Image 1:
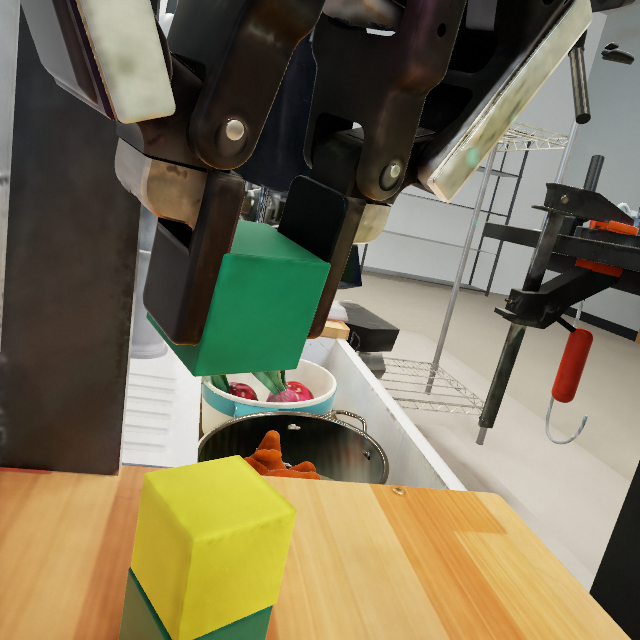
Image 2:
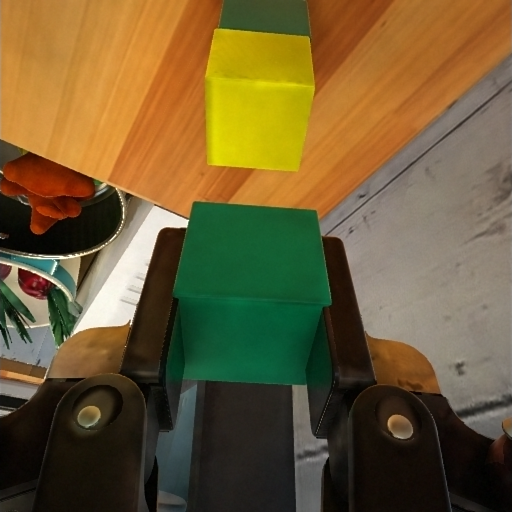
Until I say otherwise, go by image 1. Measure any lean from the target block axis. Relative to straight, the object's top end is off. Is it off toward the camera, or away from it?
toward
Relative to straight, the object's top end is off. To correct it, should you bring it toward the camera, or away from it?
away
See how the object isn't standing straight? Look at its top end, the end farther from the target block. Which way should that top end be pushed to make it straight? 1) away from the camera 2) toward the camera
1
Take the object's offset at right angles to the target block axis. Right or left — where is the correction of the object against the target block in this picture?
Right
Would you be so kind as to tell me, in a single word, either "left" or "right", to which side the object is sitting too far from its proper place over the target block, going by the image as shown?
left
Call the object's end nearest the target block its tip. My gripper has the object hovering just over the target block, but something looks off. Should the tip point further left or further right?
Further right.
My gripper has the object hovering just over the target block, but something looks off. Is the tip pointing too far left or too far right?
Too far left.
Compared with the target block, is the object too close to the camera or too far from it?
Too far
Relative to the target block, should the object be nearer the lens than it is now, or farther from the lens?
Nearer
